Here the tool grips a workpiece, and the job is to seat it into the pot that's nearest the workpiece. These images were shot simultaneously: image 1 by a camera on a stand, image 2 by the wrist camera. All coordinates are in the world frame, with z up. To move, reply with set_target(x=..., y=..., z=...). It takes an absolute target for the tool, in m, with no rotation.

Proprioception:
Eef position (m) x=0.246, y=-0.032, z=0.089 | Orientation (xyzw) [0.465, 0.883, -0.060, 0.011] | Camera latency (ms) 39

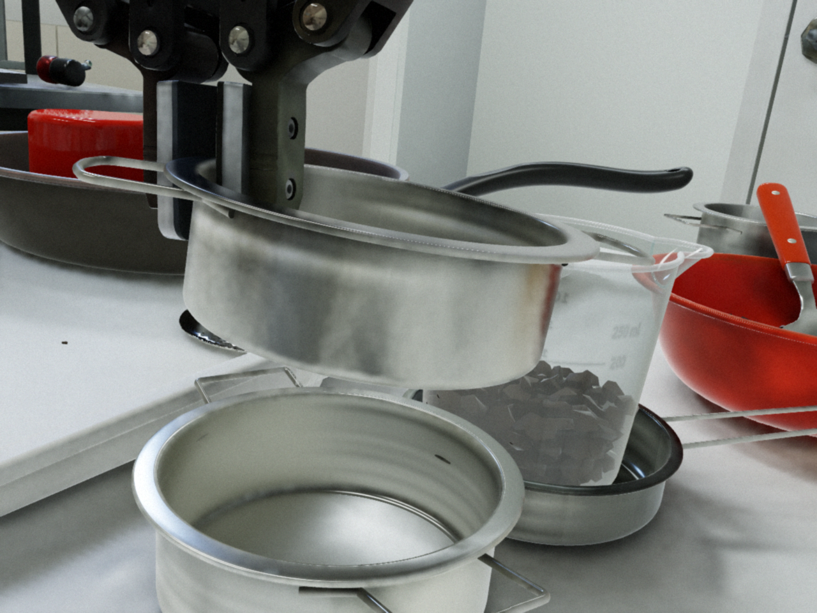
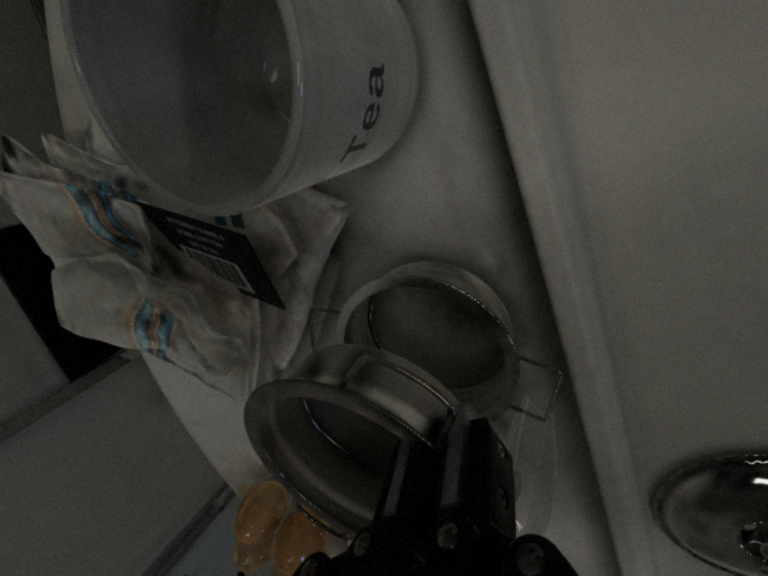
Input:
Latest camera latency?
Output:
39 ms

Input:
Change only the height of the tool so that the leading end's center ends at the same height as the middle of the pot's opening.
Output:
set_target(x=0.246, y=-0.032, z=0.050)
